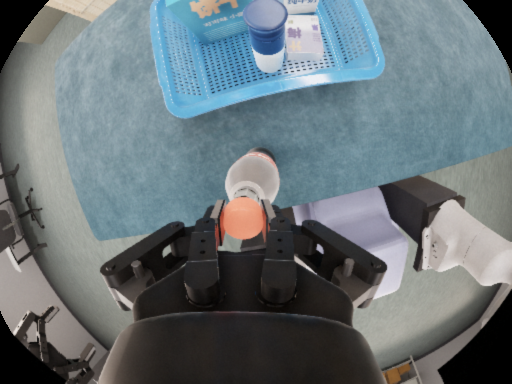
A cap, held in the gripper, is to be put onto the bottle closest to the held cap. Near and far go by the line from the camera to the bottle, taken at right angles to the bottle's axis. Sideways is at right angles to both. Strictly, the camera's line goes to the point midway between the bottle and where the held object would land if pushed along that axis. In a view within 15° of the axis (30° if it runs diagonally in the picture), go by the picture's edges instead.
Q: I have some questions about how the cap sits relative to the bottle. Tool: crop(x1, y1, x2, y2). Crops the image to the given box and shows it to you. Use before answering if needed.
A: crop(190, 160, 290, 260)
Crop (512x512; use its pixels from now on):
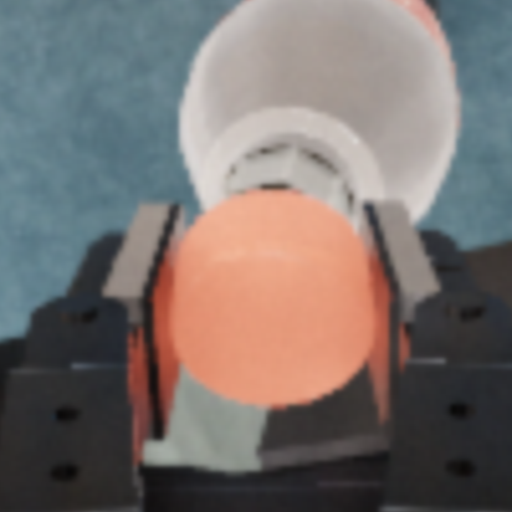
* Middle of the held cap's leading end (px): (271, 266)
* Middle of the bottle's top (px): (273, 243)
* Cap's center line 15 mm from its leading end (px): (273, 328)
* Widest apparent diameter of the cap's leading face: 189 px
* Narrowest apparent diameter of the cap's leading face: 153 px
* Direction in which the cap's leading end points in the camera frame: [-0.07, -0.50, 0.86]
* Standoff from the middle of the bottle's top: 5 mm
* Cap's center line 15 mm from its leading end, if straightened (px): (255, 310)
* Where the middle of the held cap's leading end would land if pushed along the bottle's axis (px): (276, 253)
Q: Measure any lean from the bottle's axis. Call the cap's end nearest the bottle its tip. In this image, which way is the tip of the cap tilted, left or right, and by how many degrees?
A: Left, 12 degrees
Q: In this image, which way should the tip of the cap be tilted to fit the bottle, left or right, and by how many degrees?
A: Right, 12 degrees
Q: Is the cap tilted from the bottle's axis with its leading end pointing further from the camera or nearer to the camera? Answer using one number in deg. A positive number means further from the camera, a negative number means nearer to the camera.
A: -8
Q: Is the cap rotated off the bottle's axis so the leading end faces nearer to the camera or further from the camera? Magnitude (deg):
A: Nearer, 8 degrees
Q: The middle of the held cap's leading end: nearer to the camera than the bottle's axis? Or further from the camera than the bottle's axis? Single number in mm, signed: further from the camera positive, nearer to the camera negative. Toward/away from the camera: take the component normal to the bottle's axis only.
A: 2
